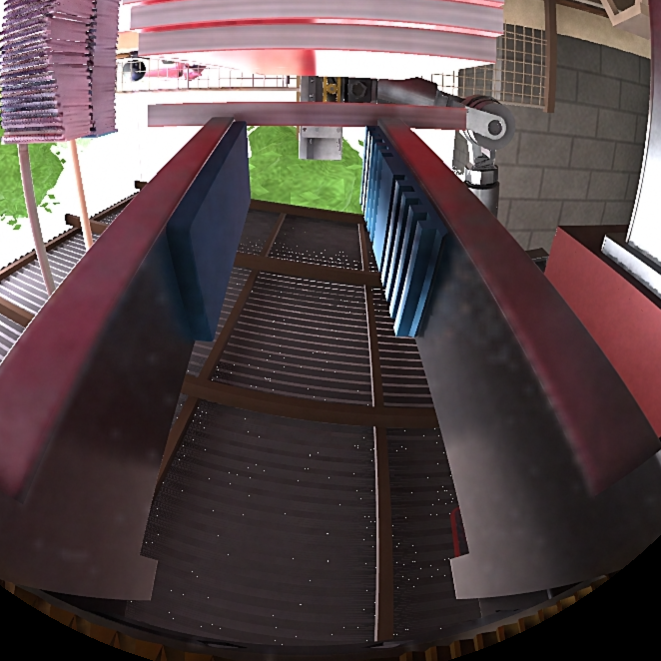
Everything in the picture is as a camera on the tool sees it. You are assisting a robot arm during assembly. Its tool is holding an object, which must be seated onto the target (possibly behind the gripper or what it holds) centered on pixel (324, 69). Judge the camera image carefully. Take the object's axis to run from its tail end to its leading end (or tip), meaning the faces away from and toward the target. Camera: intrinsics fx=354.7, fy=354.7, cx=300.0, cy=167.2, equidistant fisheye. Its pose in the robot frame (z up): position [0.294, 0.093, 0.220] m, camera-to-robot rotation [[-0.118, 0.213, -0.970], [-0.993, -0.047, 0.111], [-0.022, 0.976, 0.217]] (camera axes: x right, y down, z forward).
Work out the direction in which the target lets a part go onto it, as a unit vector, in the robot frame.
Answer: [0.00, 0.00, -1.00]
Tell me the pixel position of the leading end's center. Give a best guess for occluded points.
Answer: (305, 106)
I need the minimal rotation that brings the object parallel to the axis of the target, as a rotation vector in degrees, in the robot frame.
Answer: [-1, -4, 0]
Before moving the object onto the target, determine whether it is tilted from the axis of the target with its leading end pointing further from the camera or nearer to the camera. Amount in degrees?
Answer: 4° further
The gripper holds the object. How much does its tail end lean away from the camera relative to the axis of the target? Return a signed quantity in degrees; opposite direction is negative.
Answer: -4
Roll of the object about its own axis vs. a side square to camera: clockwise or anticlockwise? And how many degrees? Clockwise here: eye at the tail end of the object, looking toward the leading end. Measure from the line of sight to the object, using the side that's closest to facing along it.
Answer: 1° clockwise
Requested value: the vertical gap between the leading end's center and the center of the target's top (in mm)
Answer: 15
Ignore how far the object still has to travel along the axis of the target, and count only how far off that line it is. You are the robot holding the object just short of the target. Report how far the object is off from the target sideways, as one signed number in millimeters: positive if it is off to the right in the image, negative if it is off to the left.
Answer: -8 mm
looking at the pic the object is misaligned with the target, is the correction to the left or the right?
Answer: to the right
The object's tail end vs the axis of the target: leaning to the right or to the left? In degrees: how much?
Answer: 1° right
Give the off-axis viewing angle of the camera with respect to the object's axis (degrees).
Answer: 89
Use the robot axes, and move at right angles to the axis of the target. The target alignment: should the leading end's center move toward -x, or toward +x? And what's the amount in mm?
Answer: Can't tell exactly from this view: probably between 3 mm -x and 17 mm +x. A closer look or another angle would help.
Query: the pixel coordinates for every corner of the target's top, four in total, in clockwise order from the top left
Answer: (135, 57), (498, 63), (401, 79), (260, 75)
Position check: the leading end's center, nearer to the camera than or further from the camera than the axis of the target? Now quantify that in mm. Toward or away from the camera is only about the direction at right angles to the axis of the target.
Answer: Can't tell exactly from this view: somewhere between 3 mm further and 28 mm further. I'd look again from closer, or from another side.
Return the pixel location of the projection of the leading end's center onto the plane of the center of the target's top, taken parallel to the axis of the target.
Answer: (306, 70)
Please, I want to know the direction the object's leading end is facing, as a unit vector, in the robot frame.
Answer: [-0.06, 0.02, -1.00]
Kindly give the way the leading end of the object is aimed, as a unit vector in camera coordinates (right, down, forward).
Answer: [0.01, -0.99, -0.16]
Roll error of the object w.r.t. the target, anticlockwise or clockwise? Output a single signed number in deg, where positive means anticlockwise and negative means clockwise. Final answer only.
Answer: -7
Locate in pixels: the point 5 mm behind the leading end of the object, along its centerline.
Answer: (305, 118)
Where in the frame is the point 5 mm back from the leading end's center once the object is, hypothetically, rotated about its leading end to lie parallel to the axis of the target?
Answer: (304, 118)
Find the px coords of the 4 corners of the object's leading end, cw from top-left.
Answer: (147, 104), (466, 108), (370, 109), (237, 108)
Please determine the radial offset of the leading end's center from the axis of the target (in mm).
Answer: 13
